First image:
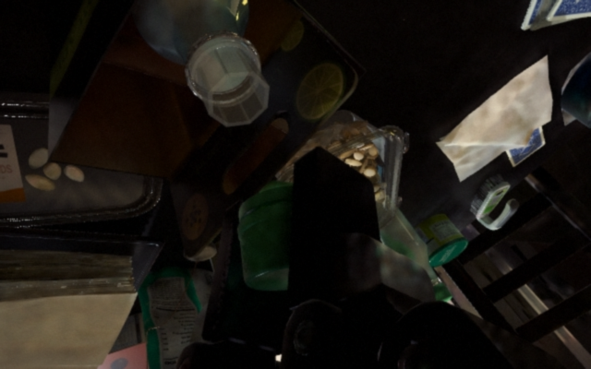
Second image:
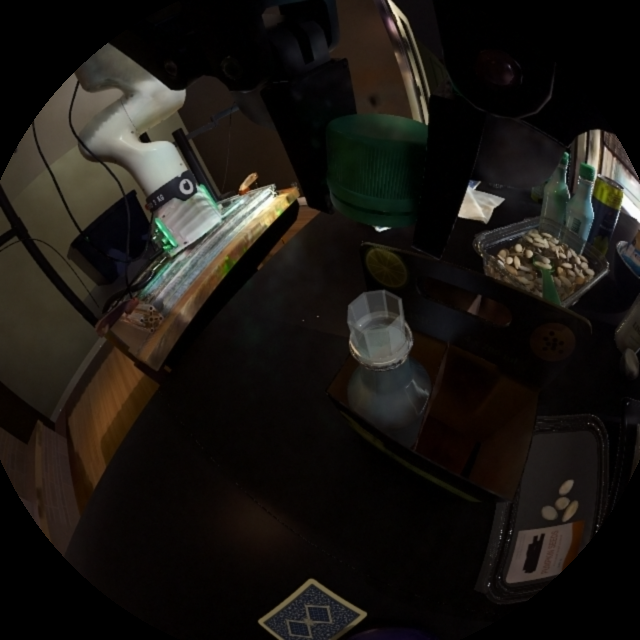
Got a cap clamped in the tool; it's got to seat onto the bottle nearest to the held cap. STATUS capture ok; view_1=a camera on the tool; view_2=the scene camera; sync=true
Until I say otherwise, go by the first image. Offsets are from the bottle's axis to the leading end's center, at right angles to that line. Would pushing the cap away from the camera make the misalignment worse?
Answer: Yes

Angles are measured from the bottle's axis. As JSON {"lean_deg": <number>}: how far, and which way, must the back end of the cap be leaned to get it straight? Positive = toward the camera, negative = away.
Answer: {"lean_deg": 8}

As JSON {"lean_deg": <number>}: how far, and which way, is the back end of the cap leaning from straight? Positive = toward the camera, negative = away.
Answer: {"lean_deg": -8}

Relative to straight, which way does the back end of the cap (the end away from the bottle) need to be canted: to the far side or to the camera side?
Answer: Camera side

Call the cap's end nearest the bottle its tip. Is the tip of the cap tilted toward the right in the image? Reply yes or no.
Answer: yes

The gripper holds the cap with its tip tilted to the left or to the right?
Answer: The tip is tilted to the right.
